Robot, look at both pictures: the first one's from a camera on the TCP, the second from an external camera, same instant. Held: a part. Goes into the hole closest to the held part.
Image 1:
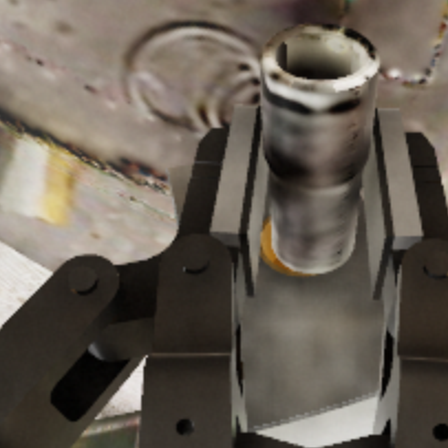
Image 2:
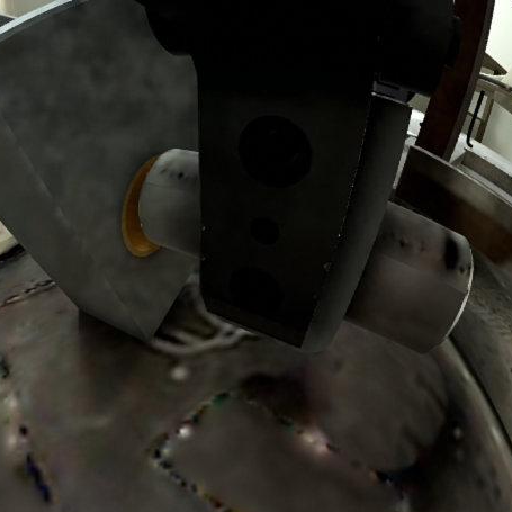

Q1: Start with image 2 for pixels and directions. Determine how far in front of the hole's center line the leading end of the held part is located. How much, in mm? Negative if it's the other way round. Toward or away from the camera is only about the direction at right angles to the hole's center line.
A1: 5.0

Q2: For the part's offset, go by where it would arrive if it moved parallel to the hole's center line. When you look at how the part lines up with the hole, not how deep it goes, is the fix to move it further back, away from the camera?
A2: Yes

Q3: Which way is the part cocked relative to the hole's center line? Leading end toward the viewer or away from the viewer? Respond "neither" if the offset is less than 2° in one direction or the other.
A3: neither

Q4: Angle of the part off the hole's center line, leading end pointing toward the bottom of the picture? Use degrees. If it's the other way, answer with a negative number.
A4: 1
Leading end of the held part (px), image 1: (312, 243)
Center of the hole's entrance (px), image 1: (302, 239)
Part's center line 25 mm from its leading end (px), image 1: (315, 176)
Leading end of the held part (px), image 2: (165, 195)
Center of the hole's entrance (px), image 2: (155, 206)
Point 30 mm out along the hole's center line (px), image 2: (280, 245)
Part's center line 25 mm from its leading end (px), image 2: (279, 228)
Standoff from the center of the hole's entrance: 4.6 mm
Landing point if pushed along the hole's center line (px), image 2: (147, 191)
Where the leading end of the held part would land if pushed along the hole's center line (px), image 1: (312, 254)
